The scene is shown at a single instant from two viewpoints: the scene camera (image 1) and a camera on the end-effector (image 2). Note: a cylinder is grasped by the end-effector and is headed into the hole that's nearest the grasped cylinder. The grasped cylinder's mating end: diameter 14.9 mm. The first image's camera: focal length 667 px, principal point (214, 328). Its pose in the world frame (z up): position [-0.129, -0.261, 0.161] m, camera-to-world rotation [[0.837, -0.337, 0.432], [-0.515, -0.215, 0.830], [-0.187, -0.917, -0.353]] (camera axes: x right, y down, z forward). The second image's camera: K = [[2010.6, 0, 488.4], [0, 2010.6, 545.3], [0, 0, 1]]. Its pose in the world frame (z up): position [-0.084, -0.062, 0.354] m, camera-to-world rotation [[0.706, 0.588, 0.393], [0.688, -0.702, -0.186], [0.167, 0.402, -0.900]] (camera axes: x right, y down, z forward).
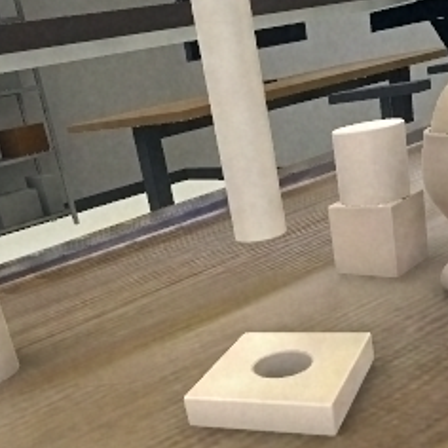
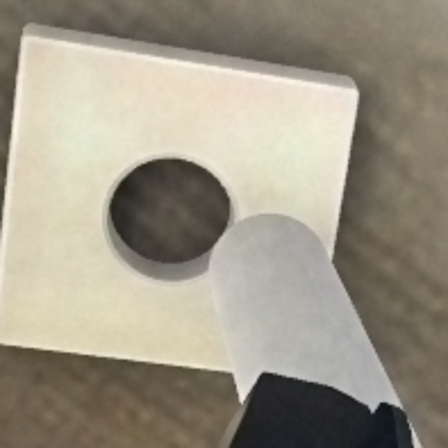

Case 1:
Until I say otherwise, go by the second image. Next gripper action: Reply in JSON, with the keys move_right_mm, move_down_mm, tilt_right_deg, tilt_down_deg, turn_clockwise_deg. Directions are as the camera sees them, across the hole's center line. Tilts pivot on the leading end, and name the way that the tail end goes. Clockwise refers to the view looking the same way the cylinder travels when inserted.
{"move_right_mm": -11.1, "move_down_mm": 2.5, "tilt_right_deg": -1, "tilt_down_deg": 1, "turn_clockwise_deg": 0}
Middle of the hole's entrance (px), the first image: (282, 363)
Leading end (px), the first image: (261, 235)
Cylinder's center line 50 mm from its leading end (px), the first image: (228, 51)
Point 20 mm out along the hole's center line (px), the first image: (271, 299)
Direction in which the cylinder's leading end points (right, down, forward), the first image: [0.20, 0.92, 0.34]
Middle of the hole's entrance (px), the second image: (171, 220)
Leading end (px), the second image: (269, 272)
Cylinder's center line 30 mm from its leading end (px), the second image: (292, 346)
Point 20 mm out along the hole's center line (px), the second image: (175, 260)
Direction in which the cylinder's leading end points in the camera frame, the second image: [-0.18, -0.39, 0.90]
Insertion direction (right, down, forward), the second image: [-0.17, -0.40, 0.90]
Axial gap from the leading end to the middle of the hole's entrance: 36 mm
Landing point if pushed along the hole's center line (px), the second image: (251, 199)
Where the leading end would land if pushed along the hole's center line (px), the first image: (280, 348)
